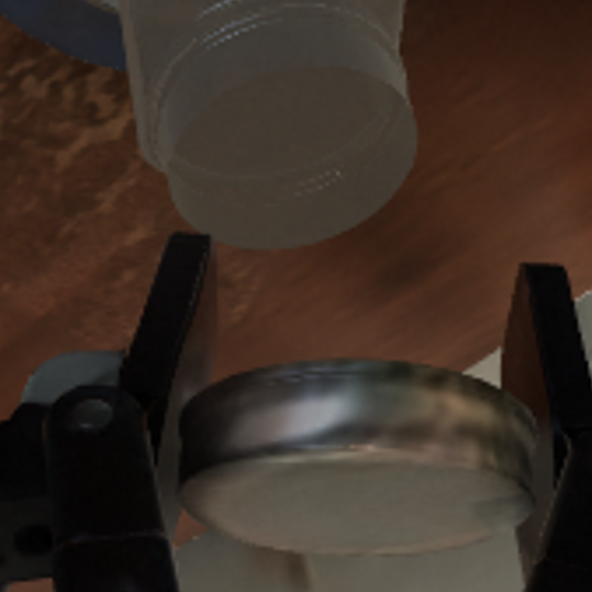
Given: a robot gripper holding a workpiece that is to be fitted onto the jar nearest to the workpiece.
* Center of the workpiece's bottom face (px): x=357, y=433
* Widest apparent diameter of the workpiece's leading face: 356 px
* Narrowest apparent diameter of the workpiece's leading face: 134 px
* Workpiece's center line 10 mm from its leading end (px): x=355, y=507
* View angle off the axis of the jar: 46.8 deg
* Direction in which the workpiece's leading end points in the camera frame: [0.03, -0.88, 0.48]
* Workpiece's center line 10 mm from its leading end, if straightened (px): x=376, y=501
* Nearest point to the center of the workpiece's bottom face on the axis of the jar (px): x=360, y=396
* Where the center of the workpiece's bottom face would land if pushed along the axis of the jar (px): x=295, y=206
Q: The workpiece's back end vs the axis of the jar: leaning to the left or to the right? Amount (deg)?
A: Left, 16.1 deg
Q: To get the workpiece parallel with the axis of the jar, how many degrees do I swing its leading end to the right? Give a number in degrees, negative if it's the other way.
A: -16.1
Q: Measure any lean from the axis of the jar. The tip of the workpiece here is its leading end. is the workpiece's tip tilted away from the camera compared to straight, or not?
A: no
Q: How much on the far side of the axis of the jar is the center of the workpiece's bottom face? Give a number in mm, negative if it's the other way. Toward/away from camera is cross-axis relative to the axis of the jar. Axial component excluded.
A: 8.6
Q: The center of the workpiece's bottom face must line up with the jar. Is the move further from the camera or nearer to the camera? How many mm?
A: Nearer, 8.6 mm
